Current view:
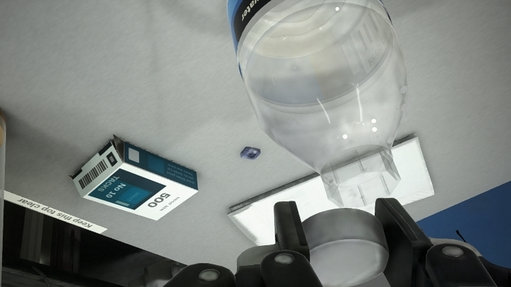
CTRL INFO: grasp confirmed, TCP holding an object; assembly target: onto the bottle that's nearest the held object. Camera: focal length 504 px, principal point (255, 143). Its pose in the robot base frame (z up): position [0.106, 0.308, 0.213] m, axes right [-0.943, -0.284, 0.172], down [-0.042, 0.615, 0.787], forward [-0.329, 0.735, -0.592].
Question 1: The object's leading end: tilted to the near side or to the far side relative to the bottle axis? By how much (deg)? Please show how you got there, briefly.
If it were straight, the object would be seen about 66° from end-on
It's seen about 57° from end-on
Its back end leans 66 - 57 = 9° to the near side, so its leading end points to the far side
Final answer: 9° to the far side
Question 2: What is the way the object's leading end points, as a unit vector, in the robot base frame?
[-0.16, 0.09, -0.98]
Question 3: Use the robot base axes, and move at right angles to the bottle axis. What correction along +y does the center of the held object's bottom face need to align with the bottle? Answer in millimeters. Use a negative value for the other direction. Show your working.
Move right ≈ 12.9 mm, along [-0.83, -0.56, 0.00]
Move to the far side ≈ -6.7 mm, along [-0.56, 0.83, 0.00]
y: 12.9 × -0.56 + -6.7 × 0.83 = -12.8 mm
Final answer: -12.8
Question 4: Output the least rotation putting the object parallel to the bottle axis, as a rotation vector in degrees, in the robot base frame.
[-5, -9, 0]
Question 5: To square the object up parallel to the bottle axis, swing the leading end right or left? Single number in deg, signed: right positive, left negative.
-5
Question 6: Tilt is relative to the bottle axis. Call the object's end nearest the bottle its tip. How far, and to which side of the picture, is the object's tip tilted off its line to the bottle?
5° to the right
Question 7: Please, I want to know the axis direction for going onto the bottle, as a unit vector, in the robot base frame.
[0.00, 0.00, -1.00]
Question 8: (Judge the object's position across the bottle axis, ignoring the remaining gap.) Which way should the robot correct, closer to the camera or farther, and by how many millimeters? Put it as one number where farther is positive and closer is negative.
-6.7 mm
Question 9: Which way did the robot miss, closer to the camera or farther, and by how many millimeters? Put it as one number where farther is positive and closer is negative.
+6.7 mm
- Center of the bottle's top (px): (364, 189)
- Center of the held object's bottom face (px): (337, 233)
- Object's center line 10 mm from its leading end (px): (342, 260)
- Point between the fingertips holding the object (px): (334, 226)
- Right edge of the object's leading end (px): (382, 223)
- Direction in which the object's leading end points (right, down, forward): [-0.05, -0.71, 0.70]
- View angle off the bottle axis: 62°
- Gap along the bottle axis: 9.1 mm
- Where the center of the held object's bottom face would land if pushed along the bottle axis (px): (329, 209)
